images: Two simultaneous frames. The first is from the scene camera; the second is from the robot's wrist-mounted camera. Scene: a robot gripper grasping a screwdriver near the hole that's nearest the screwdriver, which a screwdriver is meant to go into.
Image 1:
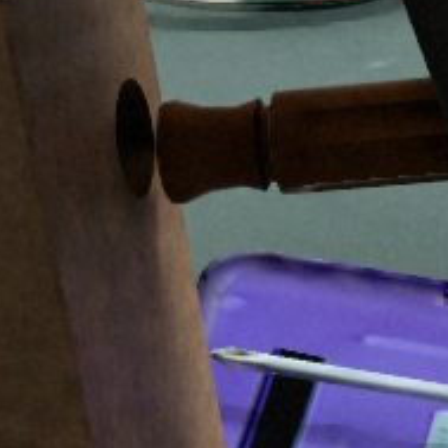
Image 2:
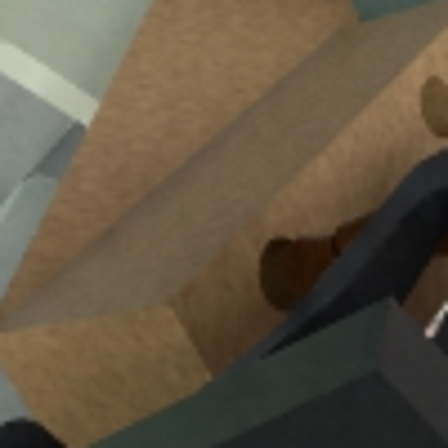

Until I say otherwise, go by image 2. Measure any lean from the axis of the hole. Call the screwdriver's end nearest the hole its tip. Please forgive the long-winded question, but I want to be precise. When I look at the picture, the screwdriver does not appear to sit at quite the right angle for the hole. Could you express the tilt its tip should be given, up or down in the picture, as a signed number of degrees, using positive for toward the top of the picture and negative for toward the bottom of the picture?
+7°
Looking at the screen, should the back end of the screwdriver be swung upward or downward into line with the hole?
downward
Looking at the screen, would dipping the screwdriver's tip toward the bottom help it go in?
No
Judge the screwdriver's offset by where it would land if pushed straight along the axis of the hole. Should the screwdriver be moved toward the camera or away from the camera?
toward the camera
